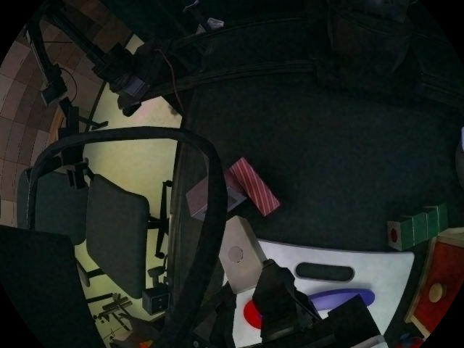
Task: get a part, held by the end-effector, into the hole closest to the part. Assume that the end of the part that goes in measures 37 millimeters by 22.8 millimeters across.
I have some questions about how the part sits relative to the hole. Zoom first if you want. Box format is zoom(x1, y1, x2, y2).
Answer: zoom(160, 160, 300, 300)
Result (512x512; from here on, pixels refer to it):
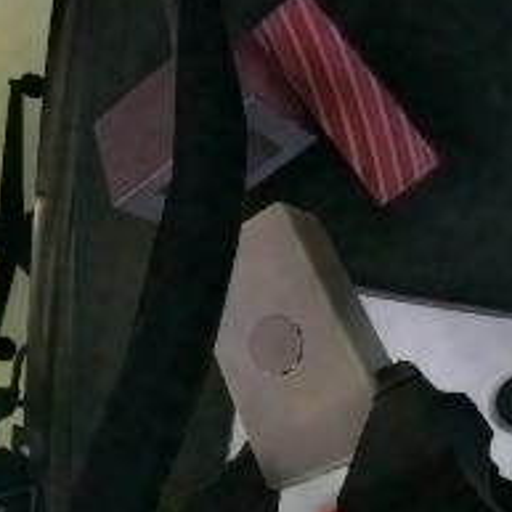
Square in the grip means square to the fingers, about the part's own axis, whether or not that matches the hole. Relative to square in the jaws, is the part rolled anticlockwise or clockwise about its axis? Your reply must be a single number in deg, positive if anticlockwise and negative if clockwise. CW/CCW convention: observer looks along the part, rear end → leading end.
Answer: -0.8
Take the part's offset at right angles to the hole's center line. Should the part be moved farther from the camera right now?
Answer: Yes
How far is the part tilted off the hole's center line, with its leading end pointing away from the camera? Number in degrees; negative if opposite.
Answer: -4.2
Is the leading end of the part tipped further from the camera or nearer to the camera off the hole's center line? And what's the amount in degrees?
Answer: nearer, 4.2°
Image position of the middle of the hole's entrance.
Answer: (220, 170)
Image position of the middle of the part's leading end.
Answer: (249, 236)
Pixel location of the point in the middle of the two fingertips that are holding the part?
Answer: (327, 403)
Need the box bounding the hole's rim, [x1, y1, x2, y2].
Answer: [154, 123, 285, 211]
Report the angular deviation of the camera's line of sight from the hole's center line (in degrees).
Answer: 56.0°
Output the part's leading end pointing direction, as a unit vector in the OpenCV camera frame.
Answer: [-0.35, -0.70, 0.62]
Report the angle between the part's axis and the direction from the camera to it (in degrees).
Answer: 66.6°
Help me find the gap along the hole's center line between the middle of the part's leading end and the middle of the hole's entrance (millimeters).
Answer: 28.5 mm
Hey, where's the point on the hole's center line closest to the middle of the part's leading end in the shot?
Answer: (249, 244)
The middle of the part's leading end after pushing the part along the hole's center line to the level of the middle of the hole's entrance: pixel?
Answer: (220, 162)
